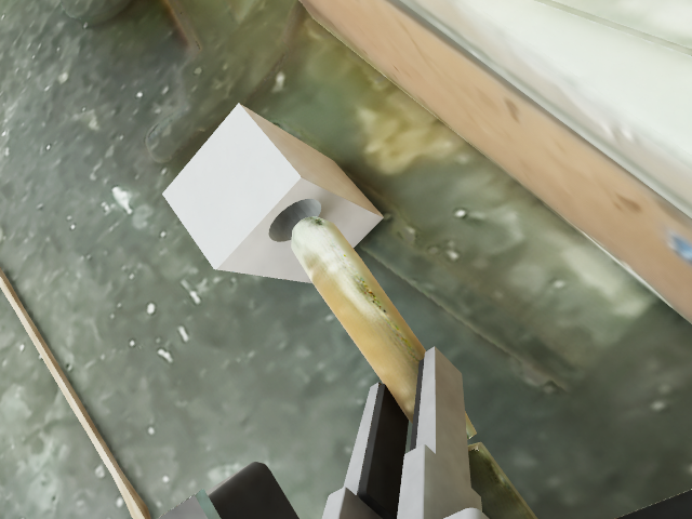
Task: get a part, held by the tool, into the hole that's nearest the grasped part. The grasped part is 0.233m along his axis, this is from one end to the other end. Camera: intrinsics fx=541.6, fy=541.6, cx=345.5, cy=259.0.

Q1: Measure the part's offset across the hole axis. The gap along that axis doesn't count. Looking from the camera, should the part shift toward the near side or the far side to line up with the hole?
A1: Near side
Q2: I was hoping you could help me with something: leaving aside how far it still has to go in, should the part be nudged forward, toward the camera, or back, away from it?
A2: forward
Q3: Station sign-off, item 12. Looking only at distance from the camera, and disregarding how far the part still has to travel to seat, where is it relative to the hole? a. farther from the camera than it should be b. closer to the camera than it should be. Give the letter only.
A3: a
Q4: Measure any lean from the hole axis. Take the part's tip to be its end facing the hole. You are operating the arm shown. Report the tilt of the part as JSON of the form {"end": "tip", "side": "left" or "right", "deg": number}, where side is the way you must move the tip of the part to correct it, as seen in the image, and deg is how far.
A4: {"end": "tip", "side": "left", "deg": 4}
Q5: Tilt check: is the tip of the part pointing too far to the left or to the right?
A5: right
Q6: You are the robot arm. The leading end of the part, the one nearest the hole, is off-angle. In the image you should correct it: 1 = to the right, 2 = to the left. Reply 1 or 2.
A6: 2
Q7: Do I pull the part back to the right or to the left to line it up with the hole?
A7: left
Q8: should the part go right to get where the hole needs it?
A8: no
